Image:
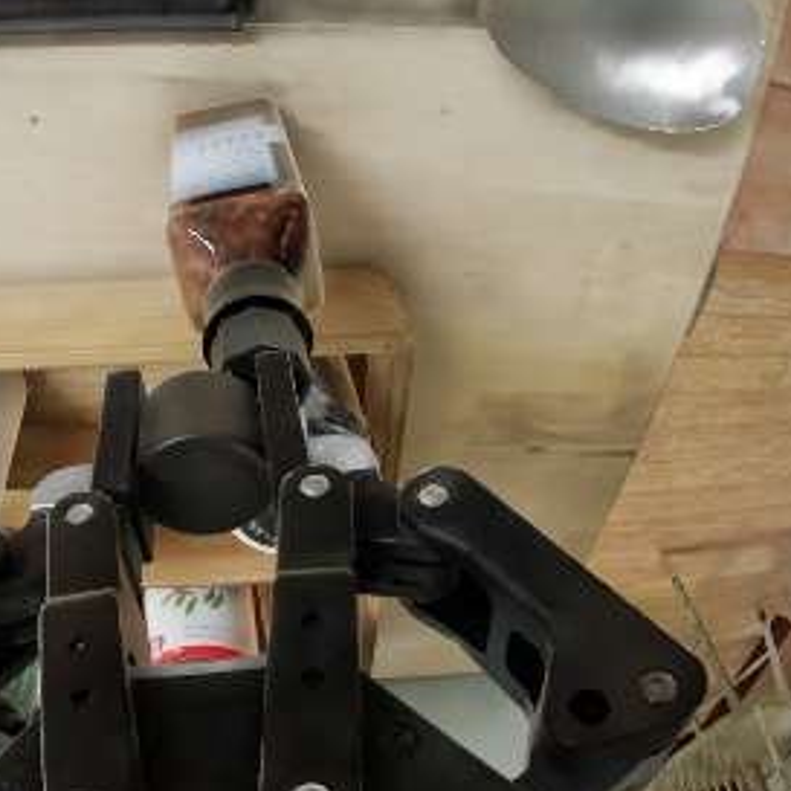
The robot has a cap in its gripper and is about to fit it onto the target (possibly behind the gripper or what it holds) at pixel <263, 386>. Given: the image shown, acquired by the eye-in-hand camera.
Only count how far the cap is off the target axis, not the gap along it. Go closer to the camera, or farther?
Closer.
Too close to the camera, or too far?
Too far.
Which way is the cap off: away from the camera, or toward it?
away
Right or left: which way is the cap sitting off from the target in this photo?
left
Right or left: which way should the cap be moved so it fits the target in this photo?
right
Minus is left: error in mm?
-13 mm
